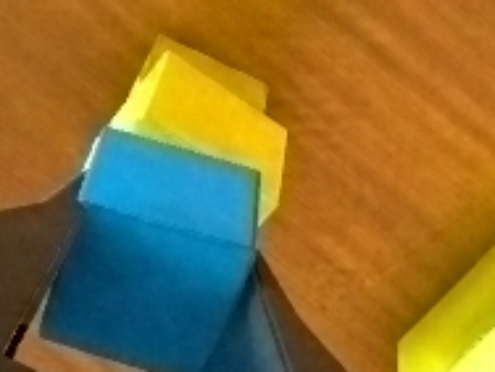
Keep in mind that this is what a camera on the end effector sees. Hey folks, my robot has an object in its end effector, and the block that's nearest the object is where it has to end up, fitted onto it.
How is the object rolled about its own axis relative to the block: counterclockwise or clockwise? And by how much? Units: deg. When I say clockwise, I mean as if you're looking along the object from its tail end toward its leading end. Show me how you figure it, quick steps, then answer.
Across its leading end, its midline runs from [85, 188] to [238, 234]
Matched to the block, that would run from [95, 168] to [227, 254]
So it's rolled about 19° counterclockwise
So: counterclockwise, 19°
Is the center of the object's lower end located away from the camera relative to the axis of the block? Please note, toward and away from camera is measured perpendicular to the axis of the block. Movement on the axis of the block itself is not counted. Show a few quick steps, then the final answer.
Leading end at [162, 212], block at [167, 212]
Gap along the axis ≈ 2.9 mm
Pushed straight on, it lands at [164, 203]
Its miss has a component of 7.5 px toward the camera
Scale that way ≈ 4.36 px/mm
Offset = 7.5 / 4.36 = 1.7 mm
So: no
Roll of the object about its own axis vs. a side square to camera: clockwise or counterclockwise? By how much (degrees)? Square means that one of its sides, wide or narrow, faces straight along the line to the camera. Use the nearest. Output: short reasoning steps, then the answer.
Across its leading end, its midline runs from [85, 188] to [238, 234]
Square to the camera, that would run from [83, 193] to [240, 230]
So it's rolled about 4° clockwise
So: clockwise, 4°
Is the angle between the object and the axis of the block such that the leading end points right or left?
left
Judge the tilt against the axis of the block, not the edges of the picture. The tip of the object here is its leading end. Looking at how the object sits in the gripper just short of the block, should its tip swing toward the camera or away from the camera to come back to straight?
Its tip should swing 6° toward the camera.
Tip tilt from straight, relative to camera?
6° away from the camera.
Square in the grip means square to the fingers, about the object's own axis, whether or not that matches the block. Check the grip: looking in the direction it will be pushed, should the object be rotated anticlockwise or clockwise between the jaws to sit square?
It should be rotated clockwise between the jaws.
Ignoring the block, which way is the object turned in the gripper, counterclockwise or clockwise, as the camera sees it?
It's turned counterclockwise in the gripper.
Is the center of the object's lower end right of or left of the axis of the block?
left
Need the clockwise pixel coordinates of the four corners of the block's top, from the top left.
[141, 113], [280, 205], [190, 300], [59, 216]
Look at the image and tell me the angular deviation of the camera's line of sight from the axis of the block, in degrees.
35°
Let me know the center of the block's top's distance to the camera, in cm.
19.5 cm
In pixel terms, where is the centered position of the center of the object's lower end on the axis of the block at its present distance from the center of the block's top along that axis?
[164, 220]
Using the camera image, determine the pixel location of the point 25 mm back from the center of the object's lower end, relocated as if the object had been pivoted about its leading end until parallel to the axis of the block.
[134, 295]
